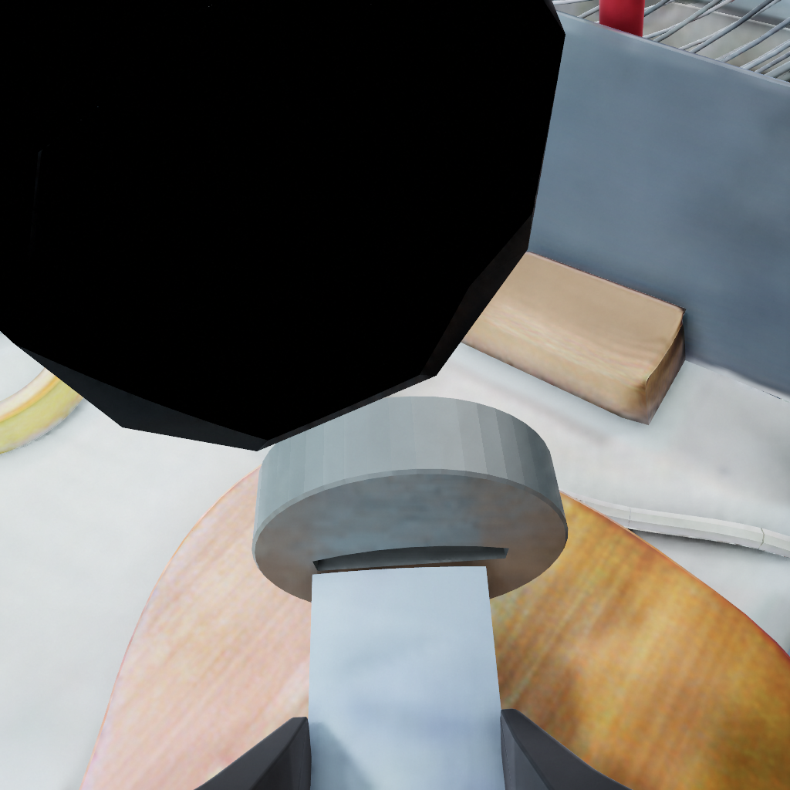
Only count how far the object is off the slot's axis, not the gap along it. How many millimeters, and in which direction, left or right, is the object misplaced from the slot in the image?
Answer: 2 mm, left

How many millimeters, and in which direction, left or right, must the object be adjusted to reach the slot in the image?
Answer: 2 mm, right

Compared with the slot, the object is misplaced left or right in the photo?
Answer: Left

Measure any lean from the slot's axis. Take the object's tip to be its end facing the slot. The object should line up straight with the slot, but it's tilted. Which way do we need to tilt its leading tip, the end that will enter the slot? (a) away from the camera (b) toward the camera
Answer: a

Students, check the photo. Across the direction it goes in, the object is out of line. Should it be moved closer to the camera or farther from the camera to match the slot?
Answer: Closer
